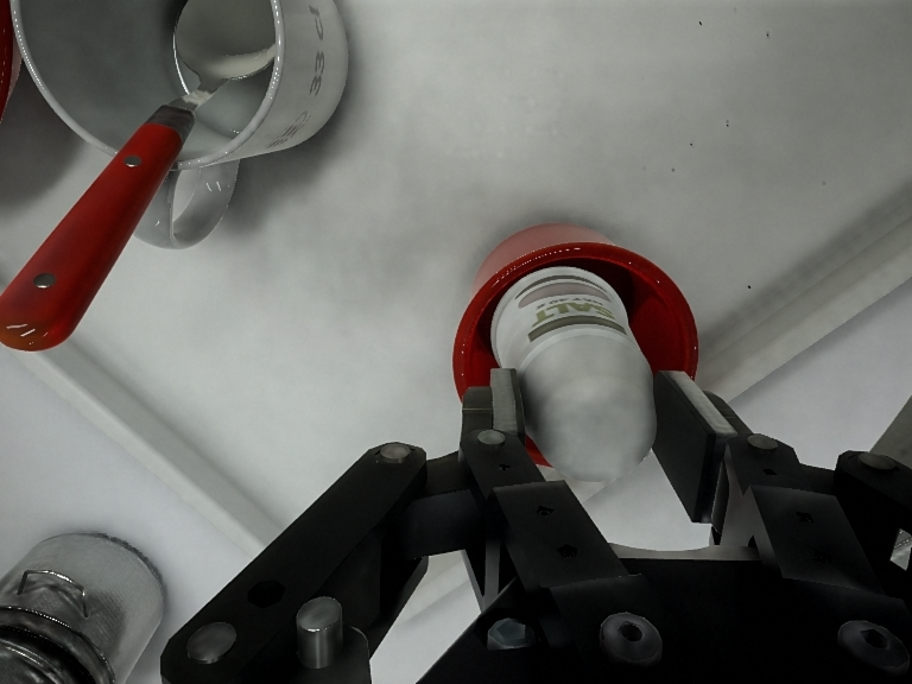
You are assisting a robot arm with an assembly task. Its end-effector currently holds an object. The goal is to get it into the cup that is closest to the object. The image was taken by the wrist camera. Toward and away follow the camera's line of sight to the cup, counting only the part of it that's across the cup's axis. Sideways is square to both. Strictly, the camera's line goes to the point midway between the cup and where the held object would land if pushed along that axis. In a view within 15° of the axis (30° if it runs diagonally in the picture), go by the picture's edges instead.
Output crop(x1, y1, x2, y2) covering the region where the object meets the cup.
crop(270, 60, 790, 580)
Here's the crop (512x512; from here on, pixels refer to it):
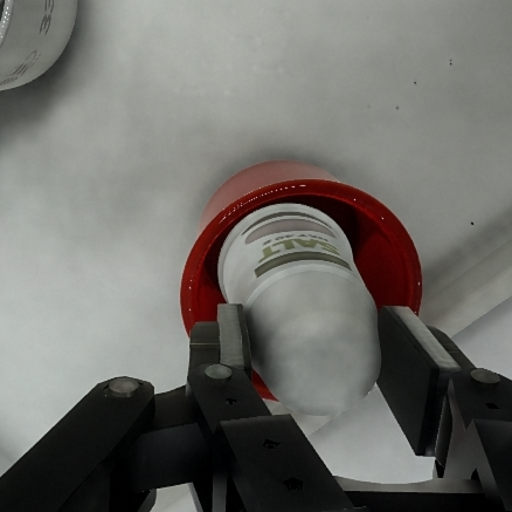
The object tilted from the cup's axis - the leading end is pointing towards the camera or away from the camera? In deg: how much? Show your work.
Leading end at (284, 268)
50 mm back along its center line: (309, 333)
If it were straight, that would be at (307, 331)
The difference has a component of 2.3 px away from the camera
At about 3.41 px/mm, that's 2.3 / 3.41 = 0.7 mm
Its back end leans asin(0.7 / 50) = 1° that way, so its leading end points towards the camera
=> 1 degree towards
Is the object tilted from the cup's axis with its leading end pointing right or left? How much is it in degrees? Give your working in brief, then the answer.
Leading end at (284, 268)
50 mm back along its center line: (309, 333)
If it were straight, that would be at (307, 331)
The difference has a component of 1.0 px right
At about 3.82 px/mm, that's 1.0 / 3.82 = 0.3 mm
Its back end leans asin(0.3 / 50) = 0° that way
=> 0 degrees
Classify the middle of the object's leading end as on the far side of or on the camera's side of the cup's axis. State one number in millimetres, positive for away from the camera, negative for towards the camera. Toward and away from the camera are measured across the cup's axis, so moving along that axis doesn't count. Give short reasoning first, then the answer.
Leading end at (284, 268), cup at (300, 298)
Gap along the axis ≈ 19.9 mm
Pushed straight in, it lands at (277, 250)
Its miss has a component of 53.0 px towards the camera
Scale that way ≈ 2.49 px/mm
Offset = 53.0 / 2.49 = 21.3 mm
=> -21.3
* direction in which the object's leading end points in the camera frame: [0.02, -0.36, 0.93]
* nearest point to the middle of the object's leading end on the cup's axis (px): (308, 320)
